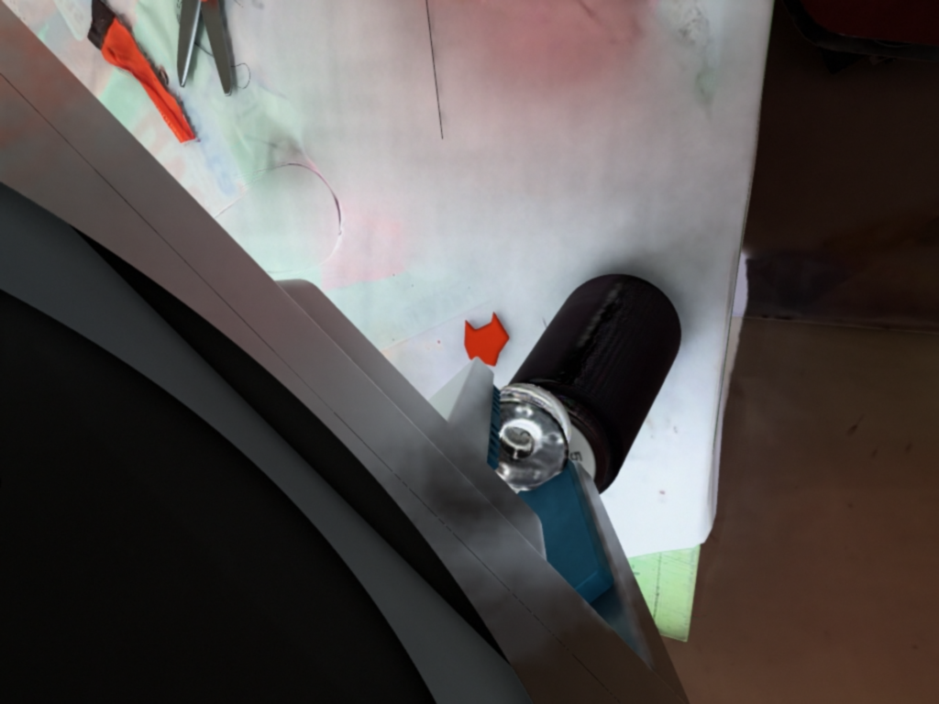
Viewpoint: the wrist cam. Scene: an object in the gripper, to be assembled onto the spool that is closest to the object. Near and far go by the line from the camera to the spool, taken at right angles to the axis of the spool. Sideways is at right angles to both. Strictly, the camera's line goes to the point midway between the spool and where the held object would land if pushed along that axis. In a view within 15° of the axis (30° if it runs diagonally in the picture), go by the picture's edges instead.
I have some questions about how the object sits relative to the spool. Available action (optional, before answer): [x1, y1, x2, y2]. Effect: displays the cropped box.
[300, 170, 760, 630]
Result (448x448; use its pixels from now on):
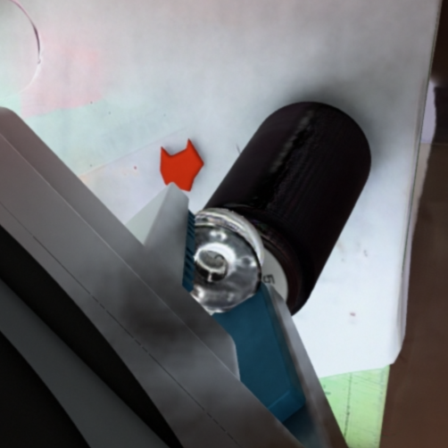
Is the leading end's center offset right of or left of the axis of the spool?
Left
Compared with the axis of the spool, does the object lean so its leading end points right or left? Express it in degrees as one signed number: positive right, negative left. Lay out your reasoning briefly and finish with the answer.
Leading end at [218, 247]
10 mm back along its center line: [210, 270]
If it were straight, that would be at [204, 268]
The difference has a component of 6.6 px right
At about 4.67 px/mm, that's 6.6 / 4.67 = 1.4 mm
Its tail end leans asin(1.4 / 10) = 8° that way, so its leading end points left
Answer: -8
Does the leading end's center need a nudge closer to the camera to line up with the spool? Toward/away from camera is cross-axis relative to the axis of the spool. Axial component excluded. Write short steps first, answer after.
Leading end at [218, 247], spool at [235, 281]
Gap along the axis ≈ 12.3 mm
Pushed straight on, it lands at [234, 226]
Its miss has a component of 45.1 px closer to the camera
Scale that way ≈ 3.26 px/mm
Offset = 45.1 / 3.26 = 13.8 mm
Answer: No
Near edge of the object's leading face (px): [240, 213]
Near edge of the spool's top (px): [265, 238]
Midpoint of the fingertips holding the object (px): [193, 273]
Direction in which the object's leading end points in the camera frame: [0.28, -0.38, 0.88]
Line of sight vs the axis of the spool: 35°
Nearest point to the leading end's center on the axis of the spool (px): [220, 306]
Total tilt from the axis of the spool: 8°
